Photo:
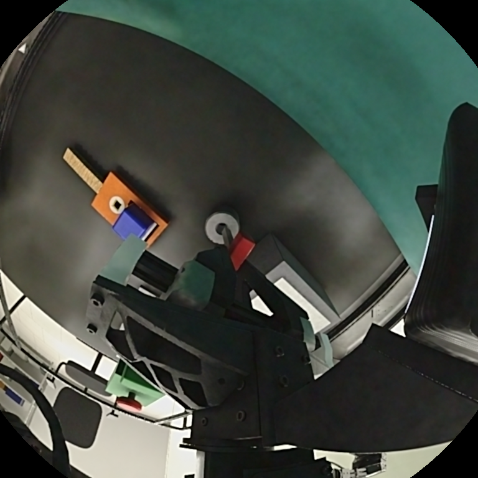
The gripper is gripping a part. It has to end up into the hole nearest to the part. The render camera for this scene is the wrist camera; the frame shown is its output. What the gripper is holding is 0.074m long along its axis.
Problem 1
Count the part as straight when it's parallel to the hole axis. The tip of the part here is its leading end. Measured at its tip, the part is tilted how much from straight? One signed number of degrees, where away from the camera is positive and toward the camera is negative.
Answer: +3°
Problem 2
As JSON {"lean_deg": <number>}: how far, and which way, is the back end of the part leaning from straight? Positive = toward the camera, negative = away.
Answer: {"lean_deg": 3}
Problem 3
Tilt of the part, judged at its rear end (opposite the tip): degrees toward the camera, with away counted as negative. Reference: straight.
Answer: 3°
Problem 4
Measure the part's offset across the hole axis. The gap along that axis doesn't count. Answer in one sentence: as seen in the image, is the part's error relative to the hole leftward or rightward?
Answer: Its error is rightward.
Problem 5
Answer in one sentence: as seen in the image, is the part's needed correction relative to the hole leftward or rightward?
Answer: Its needed correction is leftward.
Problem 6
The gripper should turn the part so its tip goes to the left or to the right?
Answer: So the tip goes to the right.
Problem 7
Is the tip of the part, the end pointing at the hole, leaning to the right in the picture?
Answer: No
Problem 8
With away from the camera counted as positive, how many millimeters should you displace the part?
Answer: 3.8 mm
